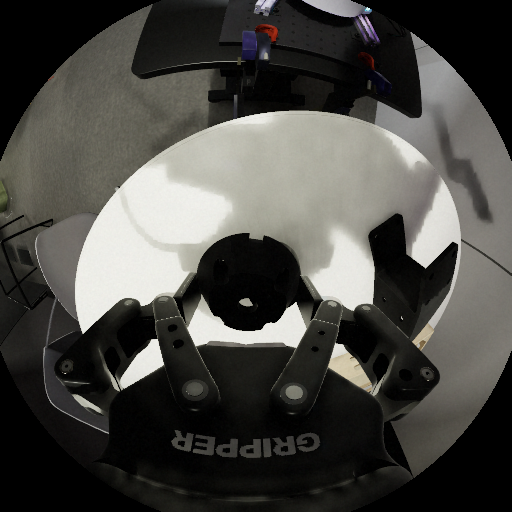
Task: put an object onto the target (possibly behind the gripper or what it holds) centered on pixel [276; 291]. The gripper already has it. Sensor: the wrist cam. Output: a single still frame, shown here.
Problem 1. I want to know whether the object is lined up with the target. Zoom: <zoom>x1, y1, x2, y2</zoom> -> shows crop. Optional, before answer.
<zoom>120, 140, 330, 350</zoom>
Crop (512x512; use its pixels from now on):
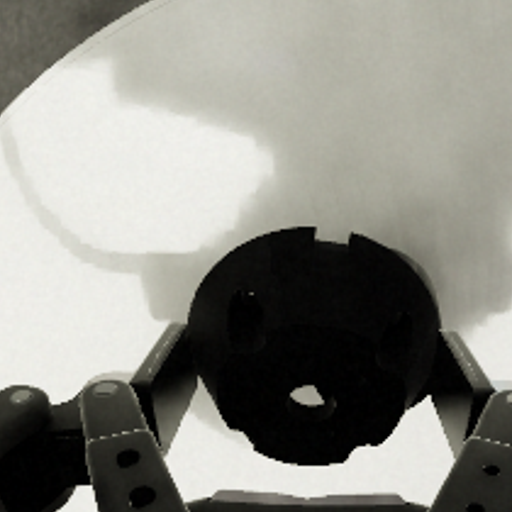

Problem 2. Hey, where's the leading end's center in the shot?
(312, 348)

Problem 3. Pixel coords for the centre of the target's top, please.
(381, 369)

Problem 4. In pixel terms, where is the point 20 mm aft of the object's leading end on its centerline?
(311, 392)

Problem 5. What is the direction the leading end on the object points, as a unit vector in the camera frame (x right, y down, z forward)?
[-0.02, -0.45, 0.90]

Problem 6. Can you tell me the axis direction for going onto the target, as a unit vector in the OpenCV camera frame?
[-0.11, -0.45, 0.88]

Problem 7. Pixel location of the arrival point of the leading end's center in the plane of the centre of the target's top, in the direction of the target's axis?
(309, 320)

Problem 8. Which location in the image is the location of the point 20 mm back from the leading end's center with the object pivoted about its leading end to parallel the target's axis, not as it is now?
(318, 393)

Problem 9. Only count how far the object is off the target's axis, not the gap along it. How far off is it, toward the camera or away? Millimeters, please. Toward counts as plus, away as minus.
+26.4 mm

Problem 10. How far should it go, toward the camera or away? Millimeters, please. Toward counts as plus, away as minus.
-26.4 mm

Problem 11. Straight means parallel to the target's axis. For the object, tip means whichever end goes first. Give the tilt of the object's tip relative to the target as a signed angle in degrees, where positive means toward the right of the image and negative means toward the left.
+5°

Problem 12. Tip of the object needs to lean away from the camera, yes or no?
No
